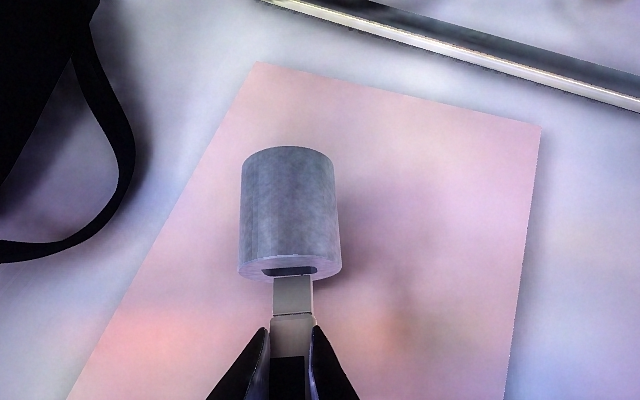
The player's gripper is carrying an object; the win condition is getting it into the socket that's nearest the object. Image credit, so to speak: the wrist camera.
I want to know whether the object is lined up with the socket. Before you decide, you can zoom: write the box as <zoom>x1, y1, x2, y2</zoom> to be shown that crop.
<zoom>200, 200, 400, 400</zoom>
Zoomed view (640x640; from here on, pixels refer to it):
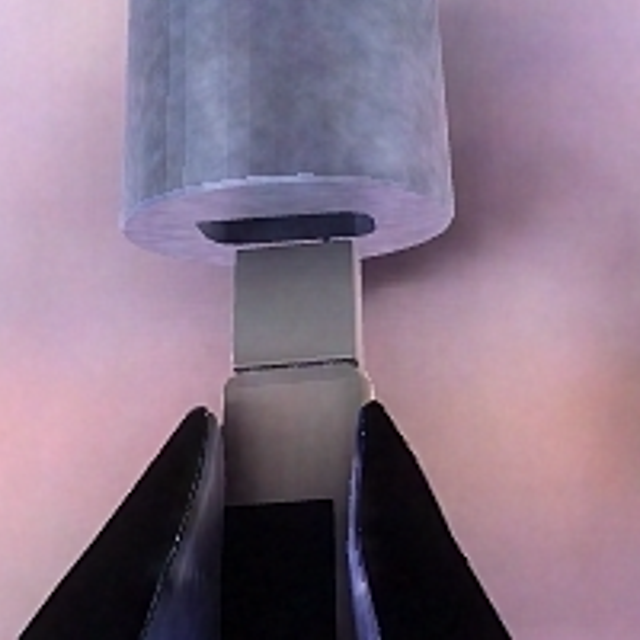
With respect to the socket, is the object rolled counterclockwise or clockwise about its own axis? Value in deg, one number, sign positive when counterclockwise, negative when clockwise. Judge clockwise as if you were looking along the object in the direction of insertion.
4
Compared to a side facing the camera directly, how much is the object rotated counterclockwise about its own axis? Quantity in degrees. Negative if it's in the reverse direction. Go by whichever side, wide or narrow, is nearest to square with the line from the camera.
12
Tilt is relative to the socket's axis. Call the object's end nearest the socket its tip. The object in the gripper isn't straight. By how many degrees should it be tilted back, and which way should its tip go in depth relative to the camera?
8°, tip toward the camera
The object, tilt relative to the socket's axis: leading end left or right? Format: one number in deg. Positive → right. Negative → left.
1
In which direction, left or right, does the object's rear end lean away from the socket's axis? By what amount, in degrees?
1° left
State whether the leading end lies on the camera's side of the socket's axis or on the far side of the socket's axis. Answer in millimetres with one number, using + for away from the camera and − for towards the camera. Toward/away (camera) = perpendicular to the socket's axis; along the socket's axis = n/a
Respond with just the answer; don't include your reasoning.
0
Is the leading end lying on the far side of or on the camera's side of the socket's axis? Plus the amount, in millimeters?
0 mm
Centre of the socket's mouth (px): (289, 229)
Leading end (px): (297, 250)
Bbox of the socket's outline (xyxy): [195, 212, 376, 244]
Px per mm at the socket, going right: 9.9
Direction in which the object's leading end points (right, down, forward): [-0.04, -0.83, 0.55]
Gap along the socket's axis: 2 mm
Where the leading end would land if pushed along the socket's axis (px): (297, 227)
